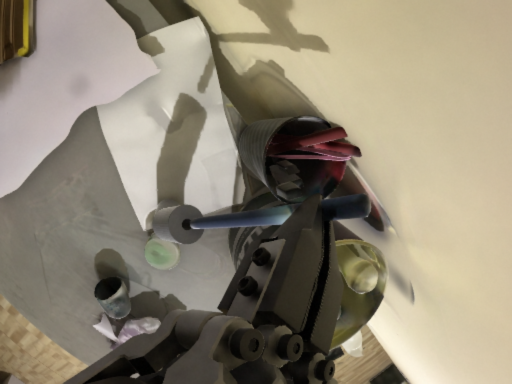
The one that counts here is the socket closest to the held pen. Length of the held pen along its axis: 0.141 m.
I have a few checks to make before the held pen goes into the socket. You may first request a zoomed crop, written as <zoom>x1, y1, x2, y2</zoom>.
<zoom>150, 170, 250, 270</zoom>
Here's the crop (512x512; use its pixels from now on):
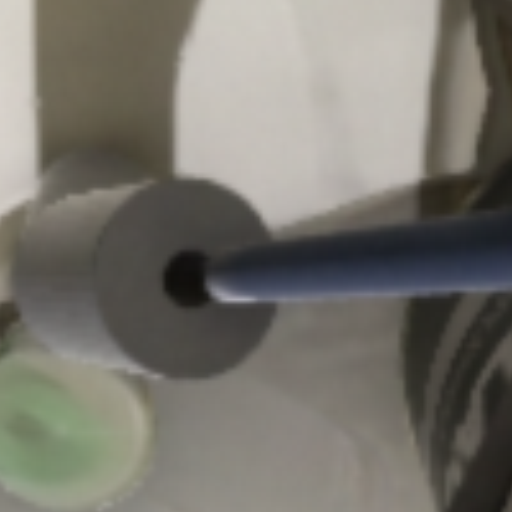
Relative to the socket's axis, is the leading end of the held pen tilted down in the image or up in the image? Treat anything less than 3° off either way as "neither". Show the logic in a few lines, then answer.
Leading end at (226, 274)
50 mm back along its center line: (397, 259)
If it were straight, that would be at (393, 273)
The difference has a component of 14.3 px up in the image
At about 8.33 px/mm, that's 14.3 / 8.33 = 1.7 mm
Its tail end leans asin(1.7 / 50) = 2° that way, so its leading end points down in the image
So: neither
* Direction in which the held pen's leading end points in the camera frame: [-0.62, 0.14, 0.77]
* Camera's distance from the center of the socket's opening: 20.7 cm
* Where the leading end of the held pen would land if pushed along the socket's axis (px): (201, 274)
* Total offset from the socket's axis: 2.1 mm
